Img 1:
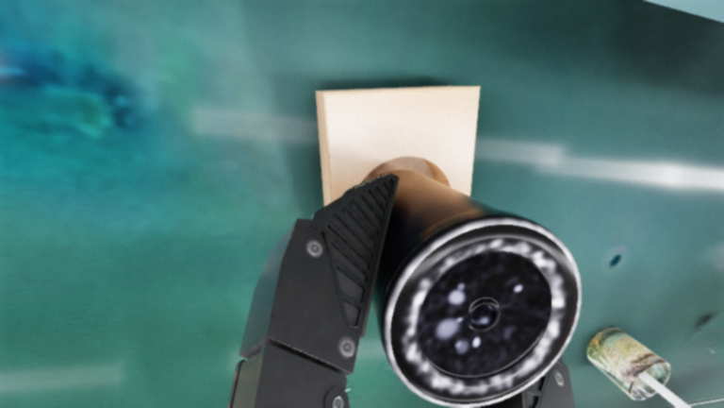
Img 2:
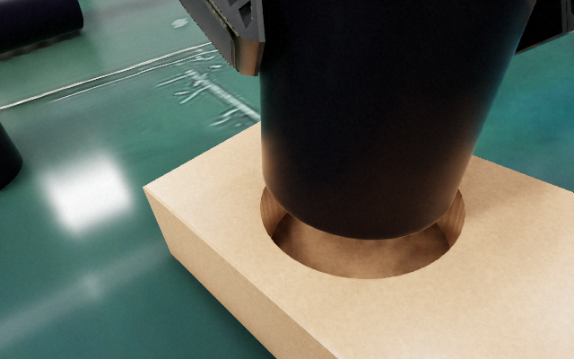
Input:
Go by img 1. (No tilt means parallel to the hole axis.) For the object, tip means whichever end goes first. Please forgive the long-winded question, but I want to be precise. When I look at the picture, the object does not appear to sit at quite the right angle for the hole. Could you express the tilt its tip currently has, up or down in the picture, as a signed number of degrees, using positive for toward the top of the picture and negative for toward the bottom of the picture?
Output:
-6°
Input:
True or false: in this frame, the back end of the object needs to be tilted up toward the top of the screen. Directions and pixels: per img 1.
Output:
False
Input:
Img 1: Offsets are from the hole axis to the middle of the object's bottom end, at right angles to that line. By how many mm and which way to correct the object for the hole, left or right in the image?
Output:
5.5 mm right
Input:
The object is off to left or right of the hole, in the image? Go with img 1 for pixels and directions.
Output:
Left
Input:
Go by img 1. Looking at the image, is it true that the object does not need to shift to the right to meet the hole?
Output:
No
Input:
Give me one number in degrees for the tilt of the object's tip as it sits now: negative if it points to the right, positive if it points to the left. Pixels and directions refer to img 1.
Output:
-4°
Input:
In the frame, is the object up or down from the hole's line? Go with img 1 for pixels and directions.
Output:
It's down from the line in the frame.
